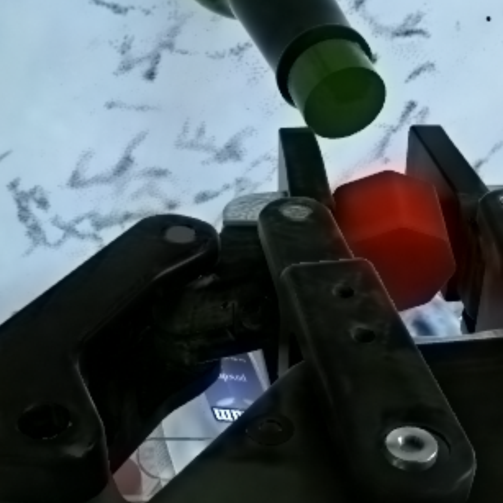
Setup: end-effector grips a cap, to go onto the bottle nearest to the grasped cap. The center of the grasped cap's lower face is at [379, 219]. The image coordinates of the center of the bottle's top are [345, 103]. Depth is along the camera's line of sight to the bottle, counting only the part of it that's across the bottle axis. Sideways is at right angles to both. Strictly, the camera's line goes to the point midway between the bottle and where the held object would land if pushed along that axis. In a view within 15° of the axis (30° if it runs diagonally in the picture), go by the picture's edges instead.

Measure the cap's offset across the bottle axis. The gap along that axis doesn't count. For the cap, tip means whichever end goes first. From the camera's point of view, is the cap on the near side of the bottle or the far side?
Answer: The near side.
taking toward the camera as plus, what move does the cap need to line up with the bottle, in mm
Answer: -5 mm
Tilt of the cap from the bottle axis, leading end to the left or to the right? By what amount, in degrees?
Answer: 10 deg right
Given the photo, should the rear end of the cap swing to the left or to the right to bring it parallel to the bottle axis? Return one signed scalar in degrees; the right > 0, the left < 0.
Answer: 10
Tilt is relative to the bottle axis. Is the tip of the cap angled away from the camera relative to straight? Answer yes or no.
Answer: yes
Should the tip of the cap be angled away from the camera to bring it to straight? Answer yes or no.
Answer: no
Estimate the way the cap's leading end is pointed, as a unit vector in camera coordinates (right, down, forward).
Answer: [0.00, -0.53, 0.85]
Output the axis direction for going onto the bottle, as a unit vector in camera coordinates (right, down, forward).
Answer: [-0.23, -0.56, 0.80]
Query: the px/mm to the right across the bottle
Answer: 4.4
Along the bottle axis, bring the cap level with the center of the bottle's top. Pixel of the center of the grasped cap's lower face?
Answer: [315, 104]
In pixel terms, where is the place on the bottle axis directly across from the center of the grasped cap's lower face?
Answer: [413, 216]
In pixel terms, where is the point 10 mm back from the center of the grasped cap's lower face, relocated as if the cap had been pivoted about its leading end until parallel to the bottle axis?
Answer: [400, 257]
